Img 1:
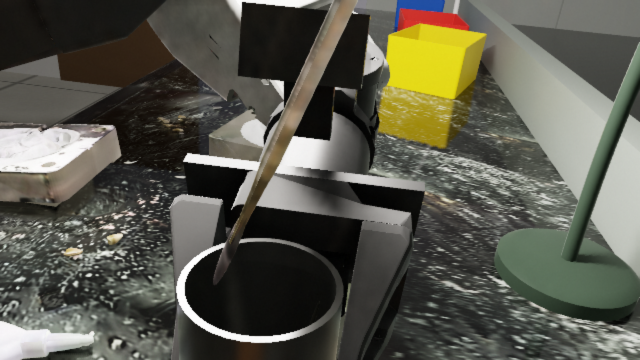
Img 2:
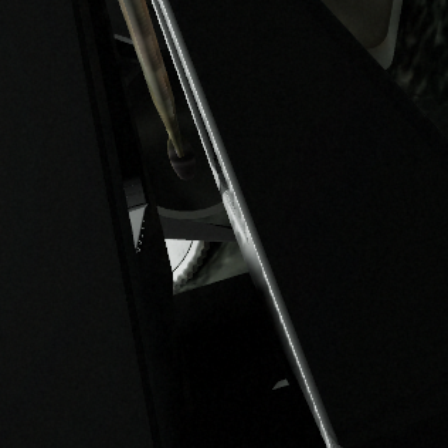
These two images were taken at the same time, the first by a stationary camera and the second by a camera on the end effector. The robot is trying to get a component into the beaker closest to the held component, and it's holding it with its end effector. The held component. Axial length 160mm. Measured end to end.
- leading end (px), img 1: (213, 284)
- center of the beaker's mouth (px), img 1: (261, 282)
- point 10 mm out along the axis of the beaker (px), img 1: (263, 253)
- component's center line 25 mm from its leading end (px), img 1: (243, 217)
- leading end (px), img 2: (189, 180)
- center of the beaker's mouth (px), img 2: (186, 129)
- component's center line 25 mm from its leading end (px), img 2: (175, 137)
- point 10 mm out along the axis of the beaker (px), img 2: (174, 124)
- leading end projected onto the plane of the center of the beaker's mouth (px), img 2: (189, 180)
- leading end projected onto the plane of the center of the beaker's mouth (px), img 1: (213, 285)

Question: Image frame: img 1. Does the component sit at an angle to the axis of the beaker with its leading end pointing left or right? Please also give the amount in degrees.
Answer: 18° left

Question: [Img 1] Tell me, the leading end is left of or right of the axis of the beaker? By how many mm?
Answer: 13.3 mm left

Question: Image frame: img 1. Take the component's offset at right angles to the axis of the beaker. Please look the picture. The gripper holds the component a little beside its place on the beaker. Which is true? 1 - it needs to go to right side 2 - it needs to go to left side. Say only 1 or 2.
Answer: 1

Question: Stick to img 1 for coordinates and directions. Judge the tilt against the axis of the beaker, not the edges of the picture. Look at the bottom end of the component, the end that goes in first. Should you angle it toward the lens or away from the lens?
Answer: toward

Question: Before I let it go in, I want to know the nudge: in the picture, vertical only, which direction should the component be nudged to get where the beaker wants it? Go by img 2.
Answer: Up

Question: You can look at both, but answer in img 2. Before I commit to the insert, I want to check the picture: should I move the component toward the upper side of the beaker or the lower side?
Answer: Move it toward the upper side in the picture.
